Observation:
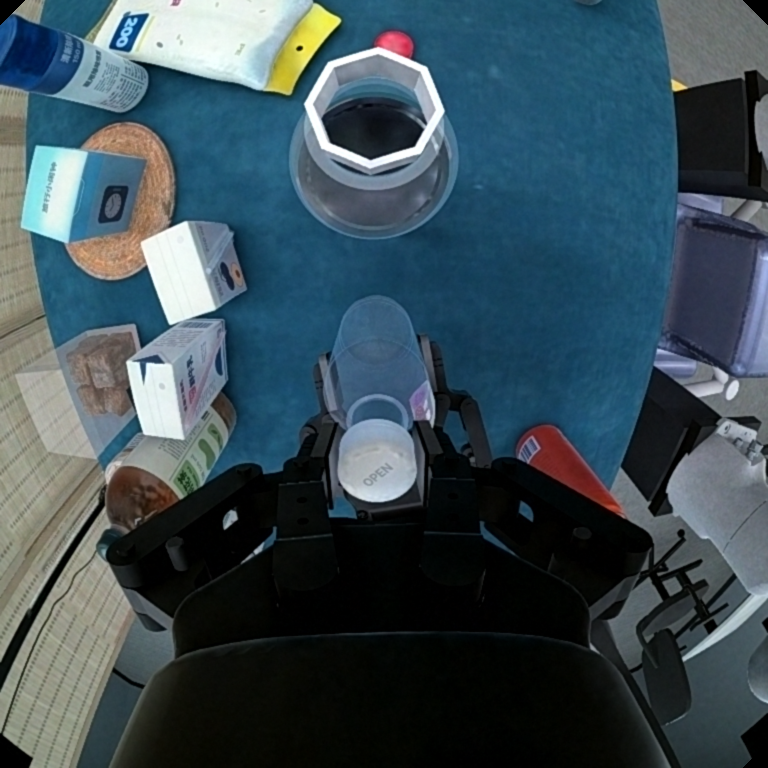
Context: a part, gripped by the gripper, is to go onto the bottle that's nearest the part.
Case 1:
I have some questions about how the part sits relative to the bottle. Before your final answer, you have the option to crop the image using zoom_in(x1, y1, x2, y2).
zoom_in(300, 360, 450, 510)
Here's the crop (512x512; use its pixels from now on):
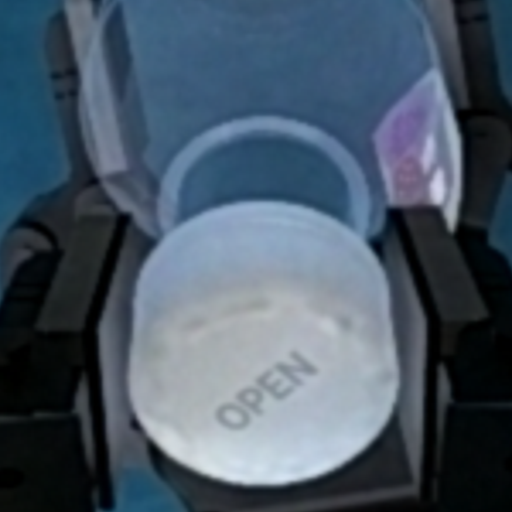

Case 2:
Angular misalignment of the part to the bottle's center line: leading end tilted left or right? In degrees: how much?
right, 0.2 degrees

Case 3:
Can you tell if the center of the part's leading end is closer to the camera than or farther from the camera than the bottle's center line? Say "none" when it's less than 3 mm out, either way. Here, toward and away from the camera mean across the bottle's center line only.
none
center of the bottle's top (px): [265, 215]
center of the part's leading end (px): [262, 309]
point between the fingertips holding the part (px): [261, 298]
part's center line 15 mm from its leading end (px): [263, 382]
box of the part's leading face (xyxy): [134, 200, 389, 405]
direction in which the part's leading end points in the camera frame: [-0.02, -0.43, 0.90]

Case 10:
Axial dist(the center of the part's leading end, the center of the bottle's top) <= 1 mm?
no
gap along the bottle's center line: 19 mm
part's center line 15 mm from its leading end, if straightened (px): [263, 383]
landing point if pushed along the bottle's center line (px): [260, 230]
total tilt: 0.7 degrees
